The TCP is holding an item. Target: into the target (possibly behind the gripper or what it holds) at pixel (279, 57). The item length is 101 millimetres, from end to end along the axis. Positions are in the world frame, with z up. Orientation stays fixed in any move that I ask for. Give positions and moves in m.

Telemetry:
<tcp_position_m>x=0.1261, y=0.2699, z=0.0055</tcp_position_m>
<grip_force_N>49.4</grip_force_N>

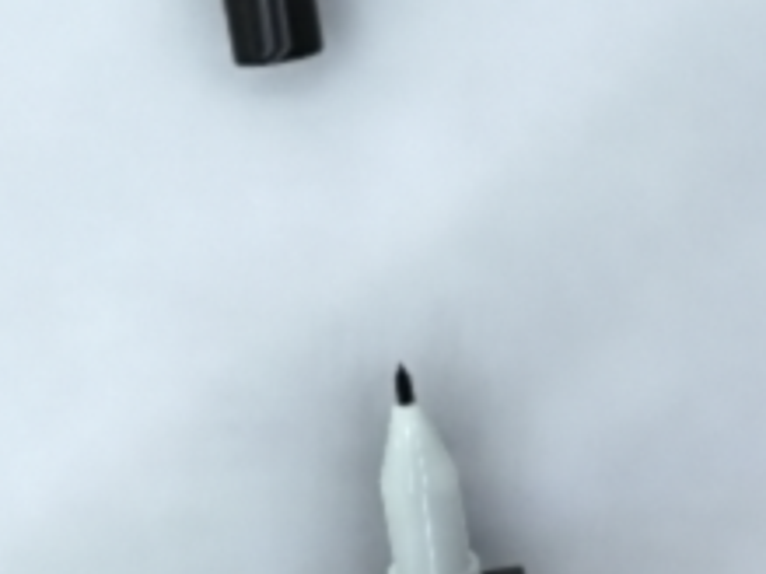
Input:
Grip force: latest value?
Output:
49.4 N
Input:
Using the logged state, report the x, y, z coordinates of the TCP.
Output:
x=0.1261, y=0.2699, z=0.0055
